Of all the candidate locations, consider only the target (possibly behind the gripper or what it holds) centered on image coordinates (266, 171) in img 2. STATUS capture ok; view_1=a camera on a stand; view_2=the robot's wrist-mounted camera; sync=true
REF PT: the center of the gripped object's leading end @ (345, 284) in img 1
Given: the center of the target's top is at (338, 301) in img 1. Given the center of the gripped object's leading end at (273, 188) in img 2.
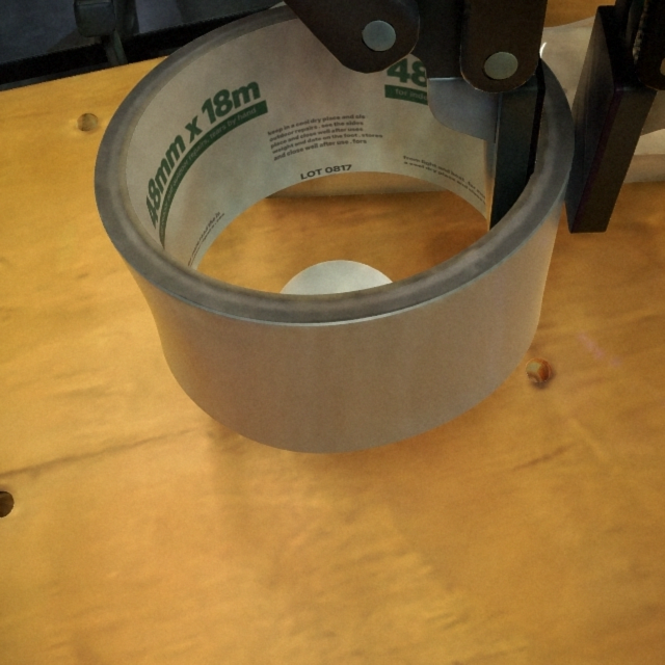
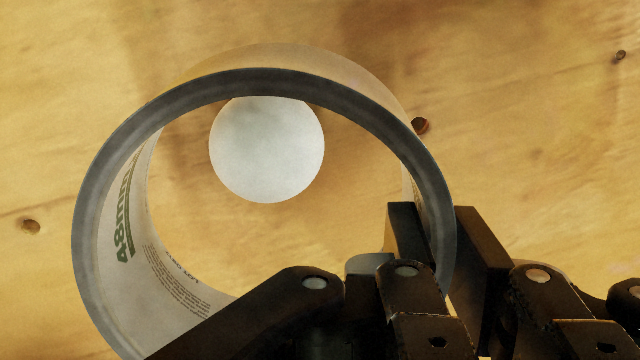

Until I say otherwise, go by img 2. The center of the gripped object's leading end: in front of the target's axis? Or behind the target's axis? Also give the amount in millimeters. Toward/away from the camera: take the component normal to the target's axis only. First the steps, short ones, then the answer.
Img 2: leading end at (273, 188), target at (266, 171)
Img 1: leading end at (345, 284), target at (338, 301)
Let g be the gap along the axis, d the offset away from img 2's camera, and s the offset to the right in img 2
s ≈ 2.0 mm
In img 2 it looks 5.0 mm out along the axis: 0.47 g + 0.88 d - 0.01 s = 5.0
In img 1 it looks 4.0 mm out along the axis: 0.45 g - 0.89 d - 0.08 s = 4.0
Solving: g = 10.0 mm, d = 0.4 mm
Answer: 0.4 mm behind
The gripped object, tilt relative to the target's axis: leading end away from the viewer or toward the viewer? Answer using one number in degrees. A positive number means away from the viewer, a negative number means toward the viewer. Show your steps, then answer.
If it were straight, the gripped object would be seen about 29° from end-on
It's seen about 19° from end-on
Its back end leans 29 - 19 = 10° toward the viewer, so its leading end points away from the viewer
Answer: +10
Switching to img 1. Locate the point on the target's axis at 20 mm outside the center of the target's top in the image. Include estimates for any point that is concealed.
(336, 262)
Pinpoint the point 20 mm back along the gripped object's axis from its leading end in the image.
(338, 228)
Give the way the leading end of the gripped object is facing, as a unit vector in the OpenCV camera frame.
[0.10, 0.57, 0.81]
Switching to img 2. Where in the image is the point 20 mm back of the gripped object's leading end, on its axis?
(268, 211)
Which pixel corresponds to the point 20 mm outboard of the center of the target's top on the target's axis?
(266, 203)
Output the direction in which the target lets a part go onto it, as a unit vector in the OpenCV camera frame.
[-0.07, -0.48, 0.87]
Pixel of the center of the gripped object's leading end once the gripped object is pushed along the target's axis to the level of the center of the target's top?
(273, 172)
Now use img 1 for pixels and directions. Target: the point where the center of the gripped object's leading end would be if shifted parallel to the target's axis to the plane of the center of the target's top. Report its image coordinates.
(346, 302)
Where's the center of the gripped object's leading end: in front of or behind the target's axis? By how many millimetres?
0.5 mm in front
